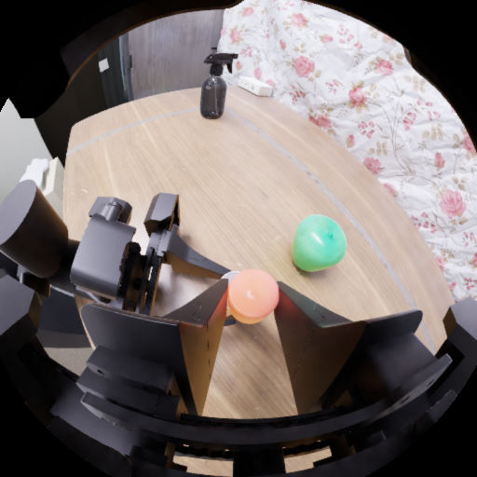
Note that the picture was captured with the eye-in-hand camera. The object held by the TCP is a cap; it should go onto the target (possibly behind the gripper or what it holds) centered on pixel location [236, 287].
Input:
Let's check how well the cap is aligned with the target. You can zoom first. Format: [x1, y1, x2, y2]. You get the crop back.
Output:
[170, 260, 300, 390]
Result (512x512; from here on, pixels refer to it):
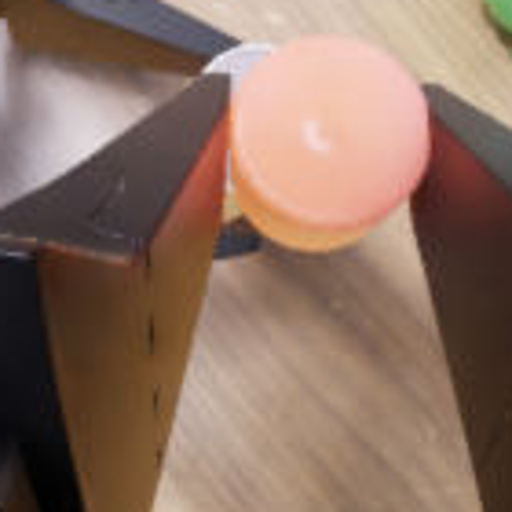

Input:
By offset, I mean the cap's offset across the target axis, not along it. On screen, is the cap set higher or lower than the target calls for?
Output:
lower

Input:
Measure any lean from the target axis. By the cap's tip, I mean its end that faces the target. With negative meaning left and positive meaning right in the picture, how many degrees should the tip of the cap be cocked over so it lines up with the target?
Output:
-8°

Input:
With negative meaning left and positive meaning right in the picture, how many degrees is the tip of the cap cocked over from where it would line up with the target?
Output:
8°

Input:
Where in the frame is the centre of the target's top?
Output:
[261, 109]

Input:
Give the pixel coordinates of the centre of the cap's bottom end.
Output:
[315, 167]

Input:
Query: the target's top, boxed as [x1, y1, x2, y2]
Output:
[192, 44, 329, 177]

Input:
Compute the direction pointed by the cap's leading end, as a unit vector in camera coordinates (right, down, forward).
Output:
[-0.03, 0.53, 0.85]

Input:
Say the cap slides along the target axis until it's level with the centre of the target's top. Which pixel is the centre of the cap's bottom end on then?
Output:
[302, 176]
